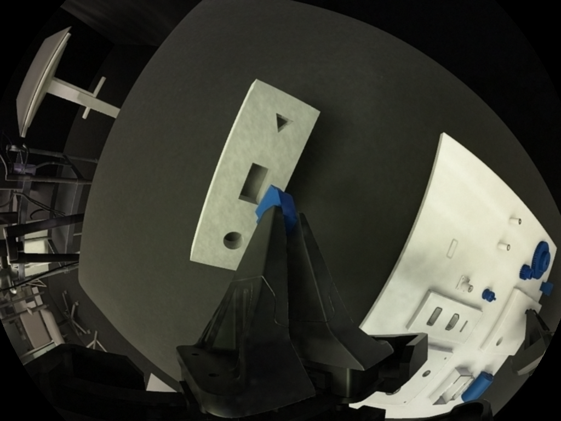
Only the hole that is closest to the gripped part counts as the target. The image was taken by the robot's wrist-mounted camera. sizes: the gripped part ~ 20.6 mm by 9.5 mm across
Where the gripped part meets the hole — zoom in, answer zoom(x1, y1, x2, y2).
zoom(220, 140, 330, 250)
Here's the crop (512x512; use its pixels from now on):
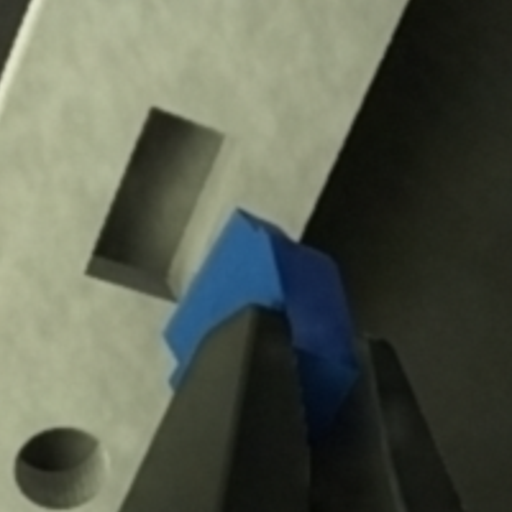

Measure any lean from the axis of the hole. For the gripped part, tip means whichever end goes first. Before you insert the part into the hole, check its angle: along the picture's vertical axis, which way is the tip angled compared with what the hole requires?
Up

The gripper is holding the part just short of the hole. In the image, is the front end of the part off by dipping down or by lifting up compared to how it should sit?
up

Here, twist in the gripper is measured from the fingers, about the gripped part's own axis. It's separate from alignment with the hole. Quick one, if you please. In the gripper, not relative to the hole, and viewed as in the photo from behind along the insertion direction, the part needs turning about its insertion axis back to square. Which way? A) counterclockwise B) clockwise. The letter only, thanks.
A

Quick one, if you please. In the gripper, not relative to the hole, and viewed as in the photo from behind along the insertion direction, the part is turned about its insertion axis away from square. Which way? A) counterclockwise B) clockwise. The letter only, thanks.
B
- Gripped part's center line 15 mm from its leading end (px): [265, 344]
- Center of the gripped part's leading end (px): [220, 281]
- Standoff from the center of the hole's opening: 28.8 mm

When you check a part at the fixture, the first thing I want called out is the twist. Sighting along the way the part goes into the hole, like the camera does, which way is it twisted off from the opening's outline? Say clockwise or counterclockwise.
clockwise

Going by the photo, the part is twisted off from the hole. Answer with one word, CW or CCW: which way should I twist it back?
CCW

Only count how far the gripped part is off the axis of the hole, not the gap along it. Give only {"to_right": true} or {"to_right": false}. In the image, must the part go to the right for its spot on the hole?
{"to_right": false}

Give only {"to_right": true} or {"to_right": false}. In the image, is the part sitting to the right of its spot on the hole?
{"to_right": true}
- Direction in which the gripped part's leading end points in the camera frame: [-0.37, -0.49, 0.79]

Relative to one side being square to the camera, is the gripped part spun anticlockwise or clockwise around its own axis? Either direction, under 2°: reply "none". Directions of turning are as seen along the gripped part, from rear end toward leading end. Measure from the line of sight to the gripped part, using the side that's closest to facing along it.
Anticlockwise

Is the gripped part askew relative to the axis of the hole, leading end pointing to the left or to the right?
Left

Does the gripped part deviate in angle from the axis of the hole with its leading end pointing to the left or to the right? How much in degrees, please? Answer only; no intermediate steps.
5° left
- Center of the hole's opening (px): [165, 208]
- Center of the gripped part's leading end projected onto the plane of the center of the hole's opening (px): [174, 213]

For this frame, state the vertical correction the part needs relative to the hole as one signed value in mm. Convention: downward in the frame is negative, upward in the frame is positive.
+0.9 mm

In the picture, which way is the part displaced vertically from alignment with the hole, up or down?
Down
